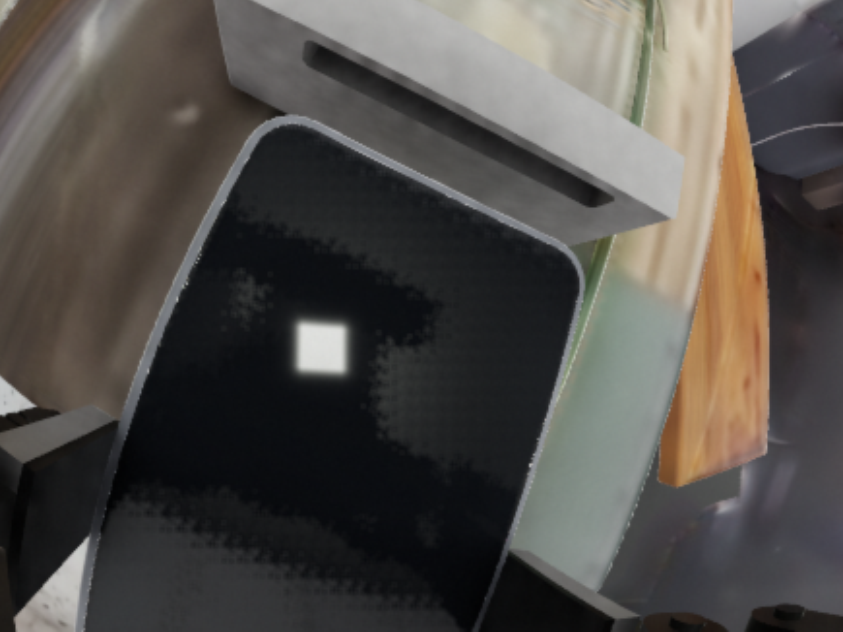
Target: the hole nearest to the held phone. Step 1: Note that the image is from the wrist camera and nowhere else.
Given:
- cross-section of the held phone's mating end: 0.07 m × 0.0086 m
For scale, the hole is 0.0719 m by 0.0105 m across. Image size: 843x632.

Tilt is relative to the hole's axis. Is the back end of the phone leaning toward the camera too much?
Yes
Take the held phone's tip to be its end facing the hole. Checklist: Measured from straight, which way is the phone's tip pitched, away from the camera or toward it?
The tip is pitched 4° away from the camera.
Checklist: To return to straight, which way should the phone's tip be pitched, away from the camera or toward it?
The tip should be pitched 4° toward the camera.
